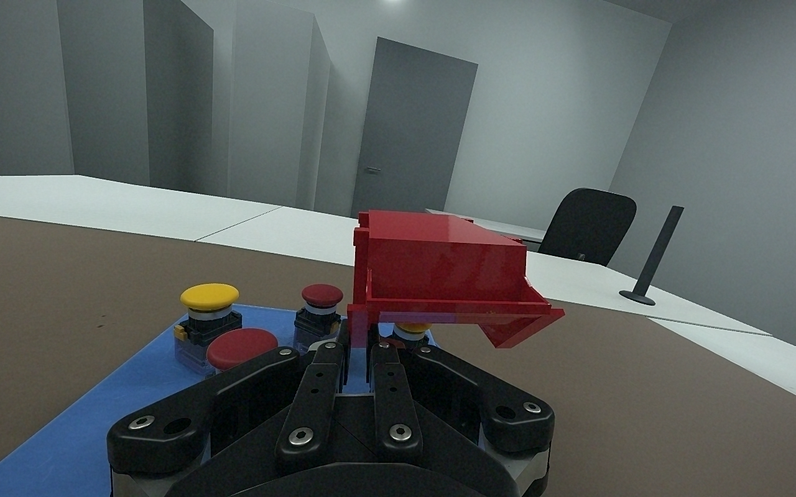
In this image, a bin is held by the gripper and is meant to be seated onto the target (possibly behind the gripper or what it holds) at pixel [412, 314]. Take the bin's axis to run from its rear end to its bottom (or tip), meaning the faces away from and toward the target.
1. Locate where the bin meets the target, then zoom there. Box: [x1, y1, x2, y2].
[240, 120, 510, 390]
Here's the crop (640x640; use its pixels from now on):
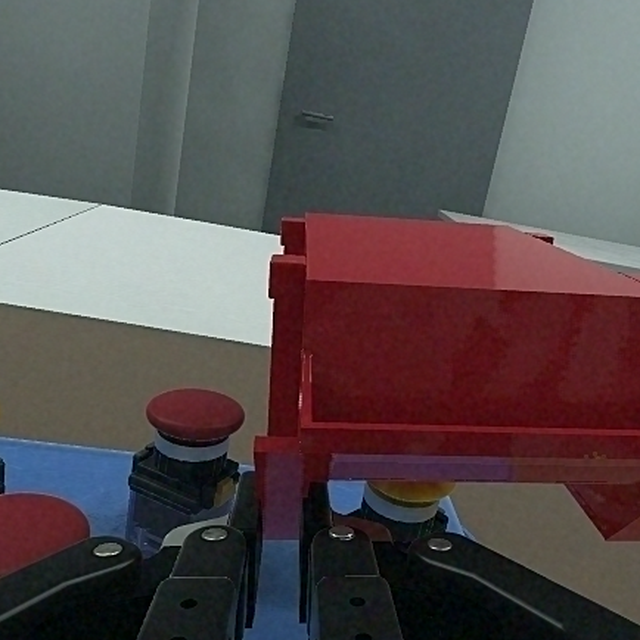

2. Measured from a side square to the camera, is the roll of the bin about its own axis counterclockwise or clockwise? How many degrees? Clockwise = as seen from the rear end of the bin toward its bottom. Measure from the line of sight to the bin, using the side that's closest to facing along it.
12° counterclockwise

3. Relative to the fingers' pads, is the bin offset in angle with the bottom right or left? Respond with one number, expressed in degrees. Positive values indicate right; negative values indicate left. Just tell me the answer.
0

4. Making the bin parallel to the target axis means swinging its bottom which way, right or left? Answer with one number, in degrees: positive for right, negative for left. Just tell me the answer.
-7

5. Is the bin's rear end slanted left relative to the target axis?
yes

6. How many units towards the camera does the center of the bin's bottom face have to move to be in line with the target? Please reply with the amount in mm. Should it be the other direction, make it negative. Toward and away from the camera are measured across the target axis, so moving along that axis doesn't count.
-2.2

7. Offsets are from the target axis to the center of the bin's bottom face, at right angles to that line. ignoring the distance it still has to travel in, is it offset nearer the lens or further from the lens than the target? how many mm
nearer the lens, 2.2 mm

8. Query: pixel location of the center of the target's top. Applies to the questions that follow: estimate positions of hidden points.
[409, 460]

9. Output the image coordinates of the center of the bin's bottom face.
[416, 431]

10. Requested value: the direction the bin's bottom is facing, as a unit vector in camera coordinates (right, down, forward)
[-0.08, 0.97, 0.24]

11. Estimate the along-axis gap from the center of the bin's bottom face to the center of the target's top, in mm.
13.7

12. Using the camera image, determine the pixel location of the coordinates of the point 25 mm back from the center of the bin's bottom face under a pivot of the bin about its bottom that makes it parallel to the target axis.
[430, 372]

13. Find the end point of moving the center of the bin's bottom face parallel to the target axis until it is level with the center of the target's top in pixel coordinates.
[409, 463]
